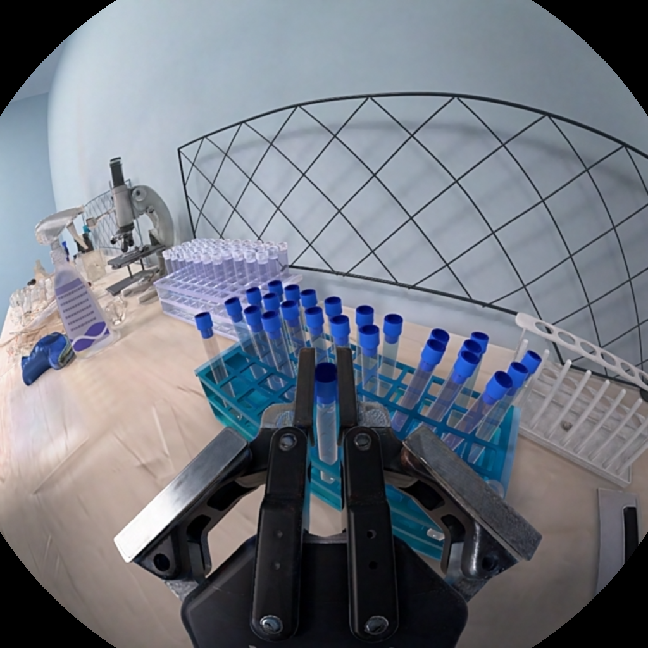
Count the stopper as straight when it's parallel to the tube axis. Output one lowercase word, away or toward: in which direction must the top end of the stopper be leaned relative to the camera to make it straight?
away
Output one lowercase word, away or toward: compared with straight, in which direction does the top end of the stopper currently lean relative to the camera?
toward
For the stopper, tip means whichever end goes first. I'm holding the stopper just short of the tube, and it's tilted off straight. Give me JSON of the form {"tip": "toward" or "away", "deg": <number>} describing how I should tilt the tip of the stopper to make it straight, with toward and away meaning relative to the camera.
{"tip": "toward", "deg": 3}
